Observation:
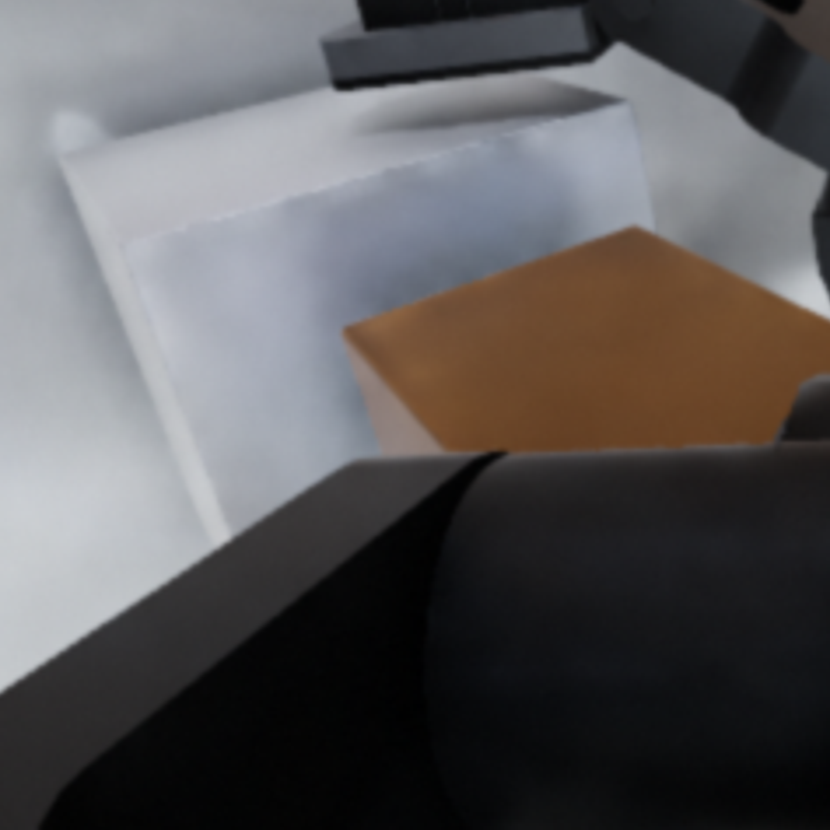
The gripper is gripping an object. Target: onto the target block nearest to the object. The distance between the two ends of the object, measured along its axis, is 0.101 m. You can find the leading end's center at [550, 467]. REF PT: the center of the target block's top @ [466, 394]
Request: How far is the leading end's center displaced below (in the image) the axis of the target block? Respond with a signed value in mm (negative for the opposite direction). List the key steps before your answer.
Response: Leading end at [550, 467], target block at [466, 394]
Gap along the axis ≈ 17.4 mm
Pushed straight on, it lands at [497, 423]
Its miss has a component of 34.8 px down in the image
Scale that way ≈ 6.88 px/mm
Offset = 34.8 / 6.88 = 5.1 mm
Final answer: 5.1

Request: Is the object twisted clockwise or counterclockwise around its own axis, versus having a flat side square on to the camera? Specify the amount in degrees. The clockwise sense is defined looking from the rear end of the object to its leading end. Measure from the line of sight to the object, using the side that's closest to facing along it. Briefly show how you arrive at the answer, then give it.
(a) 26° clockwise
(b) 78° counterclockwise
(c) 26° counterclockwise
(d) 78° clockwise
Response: Across its leading end, its midline runs from [406, 529] to [679, 411]
Square to the camera, that would run from [441, 578] to [654, 362]
So it's rolled about 26° clockwise
Final answer: a

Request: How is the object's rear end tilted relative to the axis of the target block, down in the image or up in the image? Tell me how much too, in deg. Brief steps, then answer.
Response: Leading end at [550, 467]
10 mm back along its center line: [582, 498]
If it were straight, that would be at [585, 496]
The difference has a component of 0.6 px down in the image
At about 7.55 px/mm, that's 0.6 / 7.55 = 0.1 mm
Its rear end leans asin(0.1 / 10) = 1° that way, so its leading end points up in the image
Final answer: Down, 1°

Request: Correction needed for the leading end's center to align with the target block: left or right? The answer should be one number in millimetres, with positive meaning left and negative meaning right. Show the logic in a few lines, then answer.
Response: Leading end at [550, 467], target block at [466, 394]
Gap along the axis ≈ 17.4 mm
Pushed straight on, it lands at [497, 423]
Its miss has a component of 28.4 px right
Scale that way ≈ 7.25 px/mm
Offset = 28.4 / 7.25 = 3.9 mm
Final answer: 3.9

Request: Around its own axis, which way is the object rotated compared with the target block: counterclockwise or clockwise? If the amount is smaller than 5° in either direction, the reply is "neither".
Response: neither

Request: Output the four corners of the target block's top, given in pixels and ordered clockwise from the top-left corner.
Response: [116, 243], [635, 96], [713, 501], [292, 701]

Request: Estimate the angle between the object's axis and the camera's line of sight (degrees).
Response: 32°
